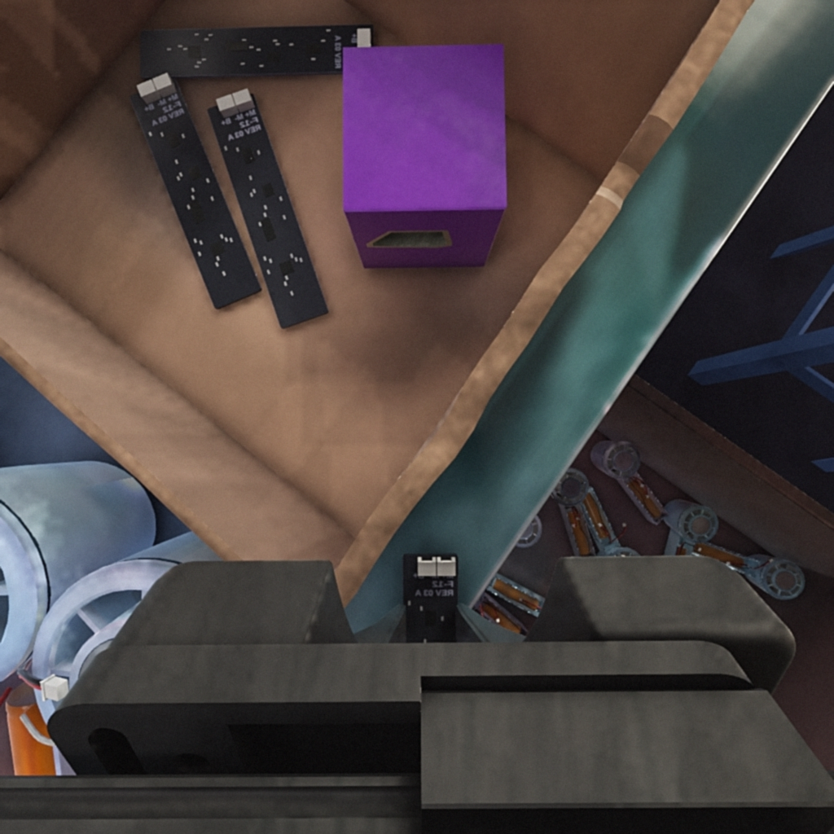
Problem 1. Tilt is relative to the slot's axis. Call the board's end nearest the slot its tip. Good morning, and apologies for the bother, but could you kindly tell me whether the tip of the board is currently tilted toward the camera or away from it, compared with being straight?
Toward
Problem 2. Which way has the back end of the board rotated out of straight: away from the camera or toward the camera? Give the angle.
Away from the camera, 10°
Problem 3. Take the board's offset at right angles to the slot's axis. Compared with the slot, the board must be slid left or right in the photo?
Left
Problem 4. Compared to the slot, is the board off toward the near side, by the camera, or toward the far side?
Toward the far side, 10.2 mm.
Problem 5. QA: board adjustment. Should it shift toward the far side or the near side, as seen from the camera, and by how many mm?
Near side, 10.2 mm
